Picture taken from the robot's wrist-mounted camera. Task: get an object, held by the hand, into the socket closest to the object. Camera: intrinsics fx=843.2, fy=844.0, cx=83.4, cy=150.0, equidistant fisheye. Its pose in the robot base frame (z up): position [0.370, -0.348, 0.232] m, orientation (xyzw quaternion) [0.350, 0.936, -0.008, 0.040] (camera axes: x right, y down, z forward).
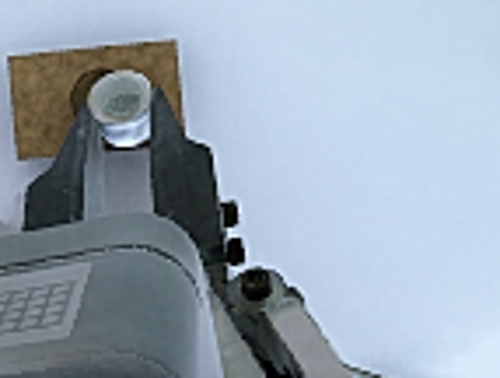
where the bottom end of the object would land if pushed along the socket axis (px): (131, 124)
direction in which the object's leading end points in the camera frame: [0.25, 0.52, 0.82]

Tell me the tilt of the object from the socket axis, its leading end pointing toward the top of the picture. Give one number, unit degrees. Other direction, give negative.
-32

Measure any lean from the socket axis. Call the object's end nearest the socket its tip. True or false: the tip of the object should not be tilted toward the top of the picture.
False
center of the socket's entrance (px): (101, 99)

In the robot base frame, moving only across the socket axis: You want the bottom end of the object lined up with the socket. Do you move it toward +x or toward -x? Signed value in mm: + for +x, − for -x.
1.4
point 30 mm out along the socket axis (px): (93, 93)

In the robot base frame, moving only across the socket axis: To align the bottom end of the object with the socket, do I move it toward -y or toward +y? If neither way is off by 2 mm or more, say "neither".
-y

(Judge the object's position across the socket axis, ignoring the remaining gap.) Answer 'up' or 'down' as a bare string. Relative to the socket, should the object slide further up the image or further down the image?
up
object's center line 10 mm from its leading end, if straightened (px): (129, 123)
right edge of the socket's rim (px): (133, 99)
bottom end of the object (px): (130, 124)

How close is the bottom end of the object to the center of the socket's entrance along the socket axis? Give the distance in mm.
Can't tell exactly from nearly end-on: about 0 to 15 mm. A look from the side would help.

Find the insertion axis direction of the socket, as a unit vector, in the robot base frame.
[0.00, 0.00, -1.00]

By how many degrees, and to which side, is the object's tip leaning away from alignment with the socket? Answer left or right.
11 degrees, right

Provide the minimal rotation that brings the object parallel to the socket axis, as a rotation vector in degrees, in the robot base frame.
[-32, 13, 0]
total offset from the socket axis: 9.8 mm
